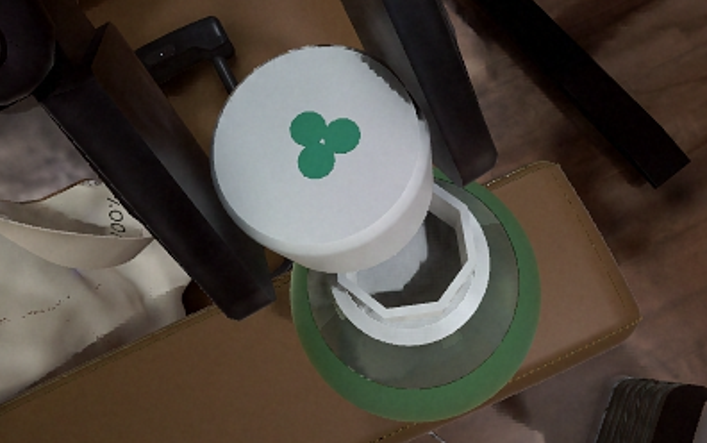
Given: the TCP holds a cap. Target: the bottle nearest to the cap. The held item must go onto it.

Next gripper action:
Shift the cap 9.9 mm to the right and 9.6 mm toward the bottom of the picture. Then push it straight on.

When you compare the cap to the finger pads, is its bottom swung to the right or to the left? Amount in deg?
1° right
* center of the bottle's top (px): (403, 243)
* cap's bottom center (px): (341, 180)
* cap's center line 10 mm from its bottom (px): (329, 161)
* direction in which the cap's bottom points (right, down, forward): [0.10, 0.28, 0.95]

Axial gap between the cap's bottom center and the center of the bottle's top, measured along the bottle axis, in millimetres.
Hard to tell when looking along the axis: probably 1 to 12 mm. A look from the side would help.
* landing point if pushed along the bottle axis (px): (345, 188)
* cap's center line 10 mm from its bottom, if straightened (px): (330, 161)
